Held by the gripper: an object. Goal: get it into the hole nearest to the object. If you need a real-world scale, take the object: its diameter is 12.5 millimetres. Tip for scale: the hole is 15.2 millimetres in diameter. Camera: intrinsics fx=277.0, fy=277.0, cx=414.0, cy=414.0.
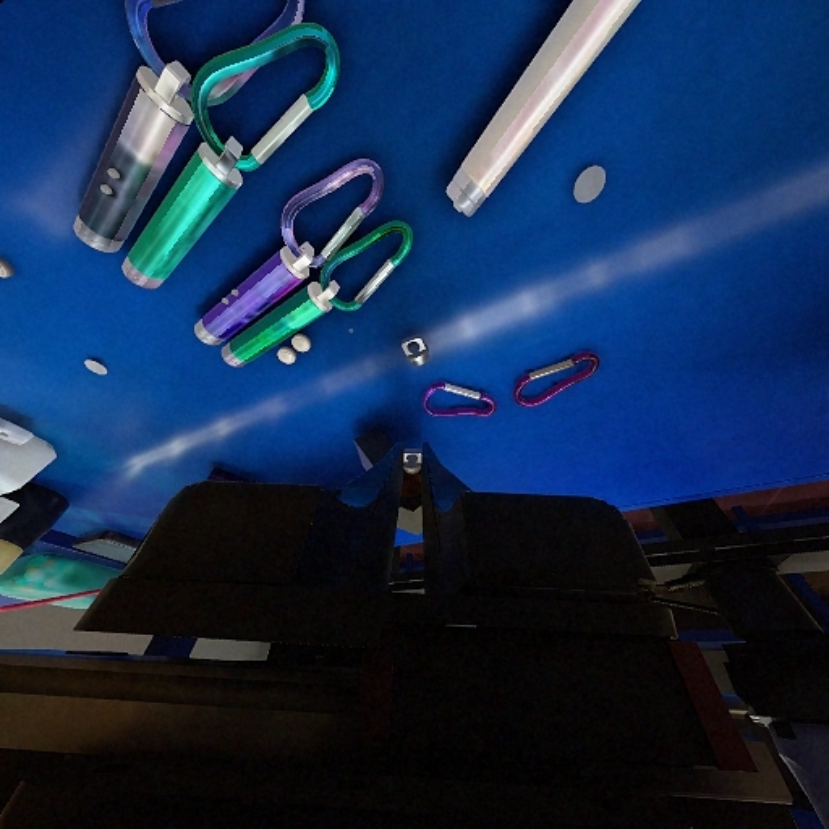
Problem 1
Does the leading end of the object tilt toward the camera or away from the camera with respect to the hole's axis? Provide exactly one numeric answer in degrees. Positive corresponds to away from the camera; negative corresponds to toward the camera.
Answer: -4.8

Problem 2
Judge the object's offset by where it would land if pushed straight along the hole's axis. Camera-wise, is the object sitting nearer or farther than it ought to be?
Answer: farther

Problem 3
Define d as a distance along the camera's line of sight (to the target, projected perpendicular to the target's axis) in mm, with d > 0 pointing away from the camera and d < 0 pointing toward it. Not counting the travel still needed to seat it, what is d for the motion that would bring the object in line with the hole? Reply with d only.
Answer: -6.9

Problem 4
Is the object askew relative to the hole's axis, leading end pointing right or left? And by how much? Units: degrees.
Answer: Left, 5.8 deg

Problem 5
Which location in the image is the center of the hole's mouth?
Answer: (409, 483)

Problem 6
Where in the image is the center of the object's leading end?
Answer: (412, 467)

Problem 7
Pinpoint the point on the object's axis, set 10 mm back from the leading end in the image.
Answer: (412, 455)

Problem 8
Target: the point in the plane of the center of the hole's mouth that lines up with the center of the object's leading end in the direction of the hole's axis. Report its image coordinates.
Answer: (412, 472)

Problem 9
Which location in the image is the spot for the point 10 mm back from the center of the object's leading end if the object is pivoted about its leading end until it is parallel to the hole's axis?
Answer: (410, 456)

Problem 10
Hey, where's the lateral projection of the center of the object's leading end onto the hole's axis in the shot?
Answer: (408, 478)
